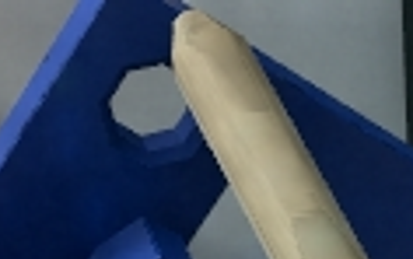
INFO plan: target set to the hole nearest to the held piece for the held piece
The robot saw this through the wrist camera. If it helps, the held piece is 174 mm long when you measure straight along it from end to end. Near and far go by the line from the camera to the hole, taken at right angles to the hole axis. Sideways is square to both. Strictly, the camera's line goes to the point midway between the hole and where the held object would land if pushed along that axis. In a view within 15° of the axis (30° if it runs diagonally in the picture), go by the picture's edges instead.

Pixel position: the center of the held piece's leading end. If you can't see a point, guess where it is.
[189, 20]
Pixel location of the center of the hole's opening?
[157, 112]
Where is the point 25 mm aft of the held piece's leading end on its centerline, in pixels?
[280, 188]
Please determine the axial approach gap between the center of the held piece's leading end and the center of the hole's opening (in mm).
5 mm
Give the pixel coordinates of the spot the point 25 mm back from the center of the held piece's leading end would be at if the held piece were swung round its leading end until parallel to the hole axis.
[238, 101]
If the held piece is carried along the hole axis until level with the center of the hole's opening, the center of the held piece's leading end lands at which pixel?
[180, 5]
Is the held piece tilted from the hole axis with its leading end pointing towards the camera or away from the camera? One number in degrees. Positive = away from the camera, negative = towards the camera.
-27
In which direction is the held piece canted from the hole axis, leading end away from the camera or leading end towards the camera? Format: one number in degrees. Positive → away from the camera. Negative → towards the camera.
-27
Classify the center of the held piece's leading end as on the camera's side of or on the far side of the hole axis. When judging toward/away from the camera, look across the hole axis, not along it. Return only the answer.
camera's side
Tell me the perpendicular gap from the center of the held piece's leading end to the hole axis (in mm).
12 mm
